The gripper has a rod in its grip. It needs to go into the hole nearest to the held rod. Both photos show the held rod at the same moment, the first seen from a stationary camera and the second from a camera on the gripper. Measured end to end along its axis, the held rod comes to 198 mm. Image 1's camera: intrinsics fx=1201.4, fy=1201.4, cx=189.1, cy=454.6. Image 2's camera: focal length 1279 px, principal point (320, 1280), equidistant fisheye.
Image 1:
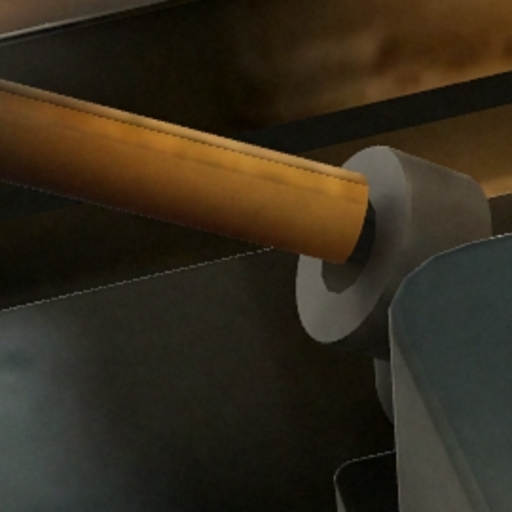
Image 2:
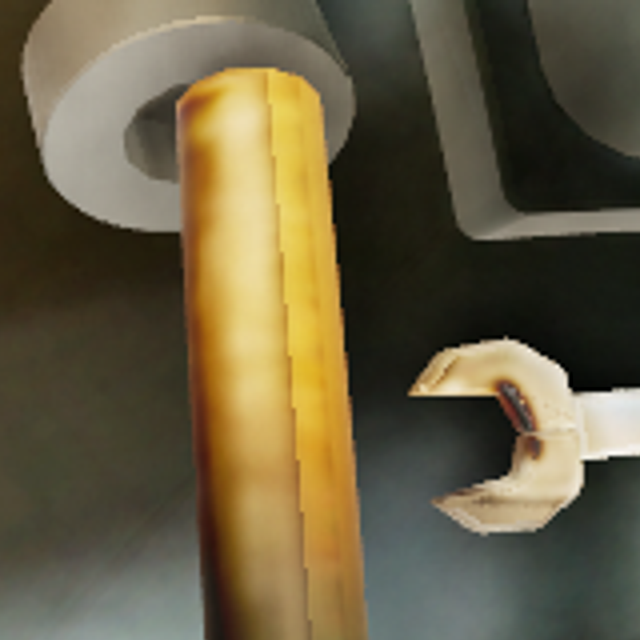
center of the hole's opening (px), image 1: (347, 245)
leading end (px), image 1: (350, 219)
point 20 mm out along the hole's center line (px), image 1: (227, 207)
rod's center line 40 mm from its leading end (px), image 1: (71, 148)
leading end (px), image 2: (248, 110)
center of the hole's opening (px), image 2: (200, 133)
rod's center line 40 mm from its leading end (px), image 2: (274, 474)
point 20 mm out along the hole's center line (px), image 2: (245, 269)
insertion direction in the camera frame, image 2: [-0.23, -0.97, -0.07]
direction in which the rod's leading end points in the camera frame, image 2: [-0.07, -0.97, -0.22]
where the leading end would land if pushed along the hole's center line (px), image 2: (238, 84)
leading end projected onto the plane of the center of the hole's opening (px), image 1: (375, 227)

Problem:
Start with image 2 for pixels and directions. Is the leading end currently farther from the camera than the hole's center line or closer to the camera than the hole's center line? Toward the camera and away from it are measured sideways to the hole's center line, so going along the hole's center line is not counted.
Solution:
closer

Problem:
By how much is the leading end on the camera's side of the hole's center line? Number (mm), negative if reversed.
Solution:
+5.1

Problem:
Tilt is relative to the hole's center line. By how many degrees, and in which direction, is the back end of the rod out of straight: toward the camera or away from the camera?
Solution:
7°, away from the camera

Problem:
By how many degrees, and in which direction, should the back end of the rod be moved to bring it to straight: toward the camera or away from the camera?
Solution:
7°, toward the camera

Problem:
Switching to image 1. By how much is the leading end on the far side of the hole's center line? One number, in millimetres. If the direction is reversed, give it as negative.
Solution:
-6.0

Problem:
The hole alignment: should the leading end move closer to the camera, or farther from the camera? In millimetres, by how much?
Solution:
farther, 6.0 mm

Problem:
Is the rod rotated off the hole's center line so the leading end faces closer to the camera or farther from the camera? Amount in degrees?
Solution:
closer, 12°

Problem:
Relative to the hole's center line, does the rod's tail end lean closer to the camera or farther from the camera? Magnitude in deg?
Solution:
farther, 12°
